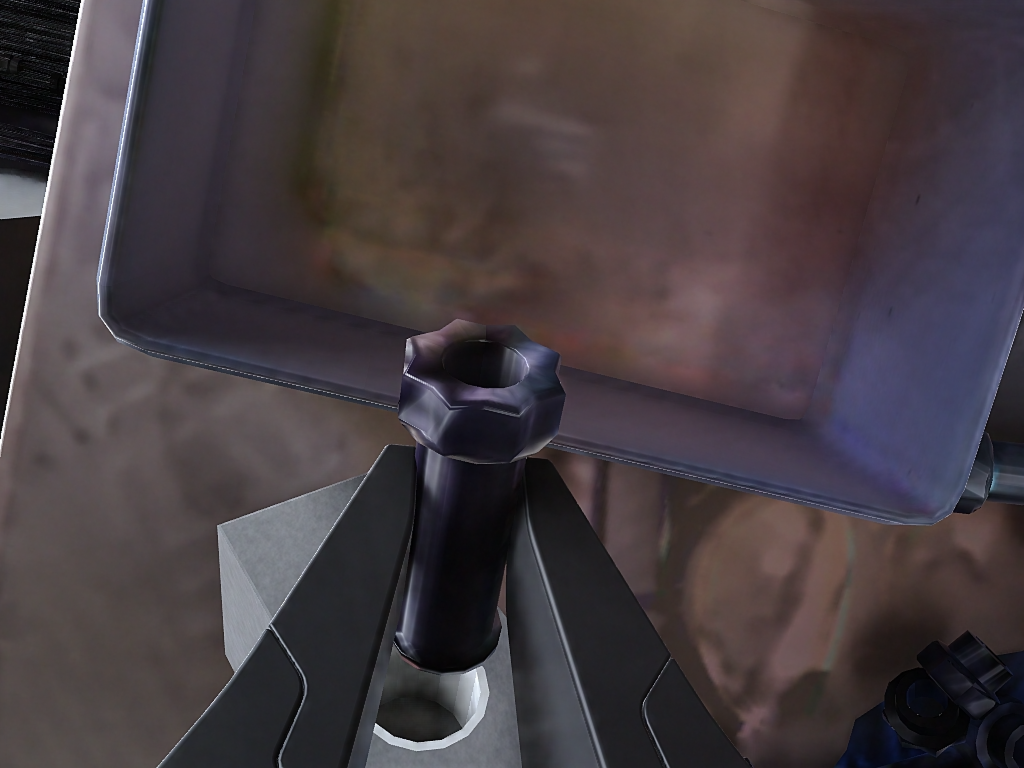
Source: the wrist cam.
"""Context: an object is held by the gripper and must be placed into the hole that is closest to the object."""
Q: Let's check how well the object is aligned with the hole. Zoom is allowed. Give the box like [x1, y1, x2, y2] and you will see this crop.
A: [150, 218, 700, 768]
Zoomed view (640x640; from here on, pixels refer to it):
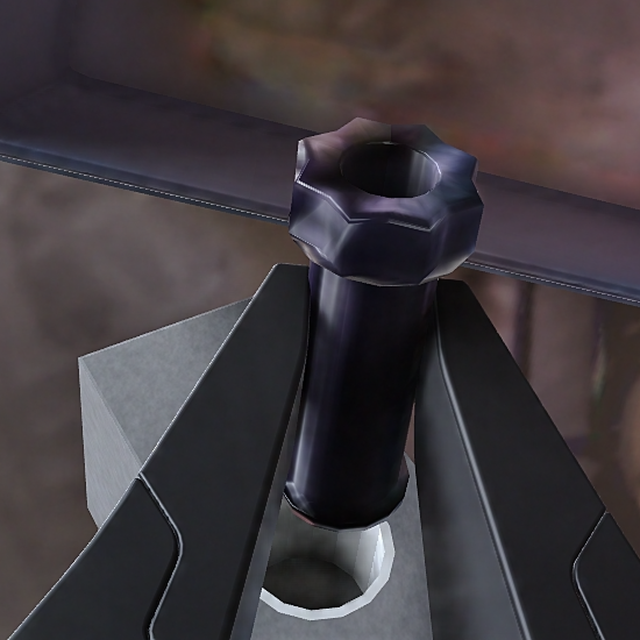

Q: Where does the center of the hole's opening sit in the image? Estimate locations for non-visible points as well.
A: [315, 546]

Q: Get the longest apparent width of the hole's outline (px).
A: 139 px

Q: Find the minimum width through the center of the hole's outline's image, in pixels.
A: 121 px

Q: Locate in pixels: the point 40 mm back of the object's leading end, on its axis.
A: [382, 215]

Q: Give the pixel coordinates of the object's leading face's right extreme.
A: [406, 491]

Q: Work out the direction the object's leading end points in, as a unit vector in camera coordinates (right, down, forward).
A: [-0.14, 0.81, 0.57]

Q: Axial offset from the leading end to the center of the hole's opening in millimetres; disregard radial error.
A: 18.4 mm

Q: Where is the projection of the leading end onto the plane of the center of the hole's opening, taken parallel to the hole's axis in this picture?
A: [327, 564]

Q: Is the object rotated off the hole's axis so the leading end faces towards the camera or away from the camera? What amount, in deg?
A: towards, 5.8 degrees

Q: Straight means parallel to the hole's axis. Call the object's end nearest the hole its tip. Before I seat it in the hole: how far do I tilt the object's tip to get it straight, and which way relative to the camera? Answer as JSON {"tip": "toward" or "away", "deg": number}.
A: {"tip": "away", "deg": 5.8}

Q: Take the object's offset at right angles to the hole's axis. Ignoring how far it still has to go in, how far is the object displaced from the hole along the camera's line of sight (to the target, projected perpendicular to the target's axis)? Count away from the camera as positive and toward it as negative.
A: -2.4 mm

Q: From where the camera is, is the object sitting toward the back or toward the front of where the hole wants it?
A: front
